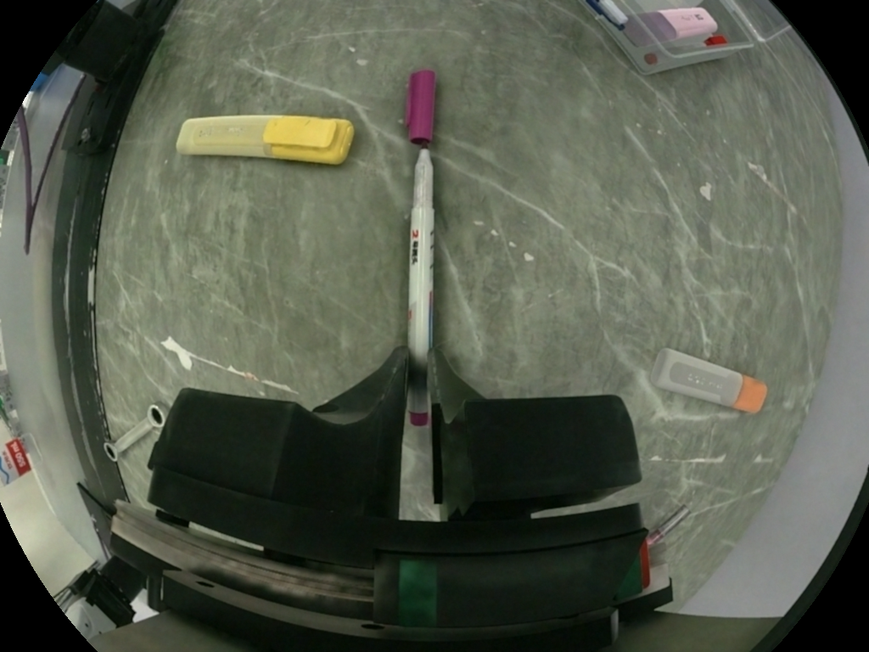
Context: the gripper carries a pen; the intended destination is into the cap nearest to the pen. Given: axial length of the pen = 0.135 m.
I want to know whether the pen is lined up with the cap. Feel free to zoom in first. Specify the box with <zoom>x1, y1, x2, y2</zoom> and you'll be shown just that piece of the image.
<zoom>380, 110, 480, 210</zoom>
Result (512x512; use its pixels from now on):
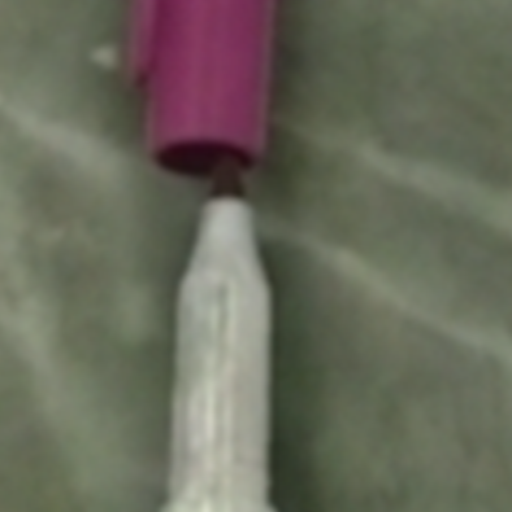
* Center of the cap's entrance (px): [204, 159]
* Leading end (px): [228, 156]
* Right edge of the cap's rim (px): [253, 161]
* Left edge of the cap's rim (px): [155, 157]
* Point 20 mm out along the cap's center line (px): [194, 353]
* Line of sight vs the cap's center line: 68°
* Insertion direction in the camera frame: [0.04, -0.98, -0.18]
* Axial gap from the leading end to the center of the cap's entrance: 1.4 mm
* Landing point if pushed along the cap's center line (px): [229, 143]
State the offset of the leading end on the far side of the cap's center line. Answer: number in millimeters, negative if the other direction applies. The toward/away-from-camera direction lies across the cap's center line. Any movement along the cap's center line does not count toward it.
-4.5
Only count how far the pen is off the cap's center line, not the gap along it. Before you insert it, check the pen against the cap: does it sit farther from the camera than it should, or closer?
Closer
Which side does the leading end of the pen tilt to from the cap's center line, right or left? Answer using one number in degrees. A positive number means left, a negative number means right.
+1
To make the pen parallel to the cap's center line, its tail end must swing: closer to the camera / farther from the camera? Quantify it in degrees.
Farther, 4°
